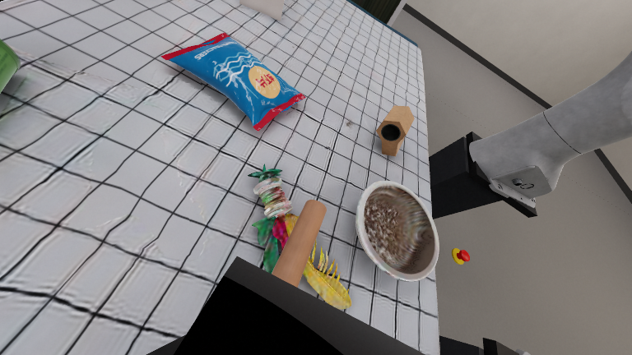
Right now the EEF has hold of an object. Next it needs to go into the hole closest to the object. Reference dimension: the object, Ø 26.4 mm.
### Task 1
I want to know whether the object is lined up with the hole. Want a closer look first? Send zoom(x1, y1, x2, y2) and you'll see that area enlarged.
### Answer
zoom(250, 30, 510, 290)
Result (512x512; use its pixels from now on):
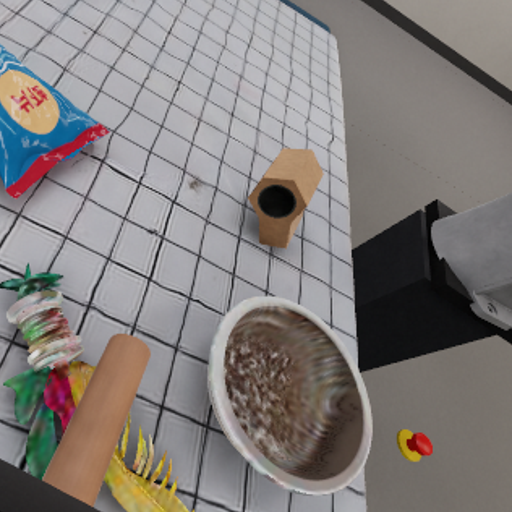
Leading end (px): x=130, y=347
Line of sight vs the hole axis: 33.5°
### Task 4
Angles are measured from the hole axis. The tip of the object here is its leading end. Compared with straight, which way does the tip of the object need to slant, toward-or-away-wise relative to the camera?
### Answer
Toward the camera
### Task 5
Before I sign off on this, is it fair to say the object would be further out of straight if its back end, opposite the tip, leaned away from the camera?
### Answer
No
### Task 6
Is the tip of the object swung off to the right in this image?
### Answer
No.
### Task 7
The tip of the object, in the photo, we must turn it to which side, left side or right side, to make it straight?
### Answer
right
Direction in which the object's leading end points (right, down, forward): [0.34, -0.69, 0.63]
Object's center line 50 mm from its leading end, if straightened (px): x=79, y=416
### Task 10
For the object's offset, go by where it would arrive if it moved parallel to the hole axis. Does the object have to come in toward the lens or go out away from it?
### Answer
out
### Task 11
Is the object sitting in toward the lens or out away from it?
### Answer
in
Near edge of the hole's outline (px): x=285, y=189
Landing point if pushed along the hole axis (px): x=252, y=178
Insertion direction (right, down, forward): [0.53, -0.64, 0.56]
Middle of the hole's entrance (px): x=276, y=202
